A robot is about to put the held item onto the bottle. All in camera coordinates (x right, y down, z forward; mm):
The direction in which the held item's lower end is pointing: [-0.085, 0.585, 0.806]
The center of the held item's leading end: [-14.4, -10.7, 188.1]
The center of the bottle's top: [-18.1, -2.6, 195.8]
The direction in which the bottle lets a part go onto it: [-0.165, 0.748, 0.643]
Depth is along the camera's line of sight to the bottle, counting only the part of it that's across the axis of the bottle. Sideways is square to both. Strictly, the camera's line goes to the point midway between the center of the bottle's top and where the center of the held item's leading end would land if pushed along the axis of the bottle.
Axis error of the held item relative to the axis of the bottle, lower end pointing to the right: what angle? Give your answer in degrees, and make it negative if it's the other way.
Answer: +4

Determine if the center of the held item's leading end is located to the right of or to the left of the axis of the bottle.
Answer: Right

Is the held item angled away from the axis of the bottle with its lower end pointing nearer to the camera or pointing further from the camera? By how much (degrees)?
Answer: 13° further

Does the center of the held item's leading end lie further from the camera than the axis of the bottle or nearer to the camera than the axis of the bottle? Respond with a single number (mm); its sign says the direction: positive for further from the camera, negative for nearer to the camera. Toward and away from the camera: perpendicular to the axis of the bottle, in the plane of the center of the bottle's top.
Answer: -0.5
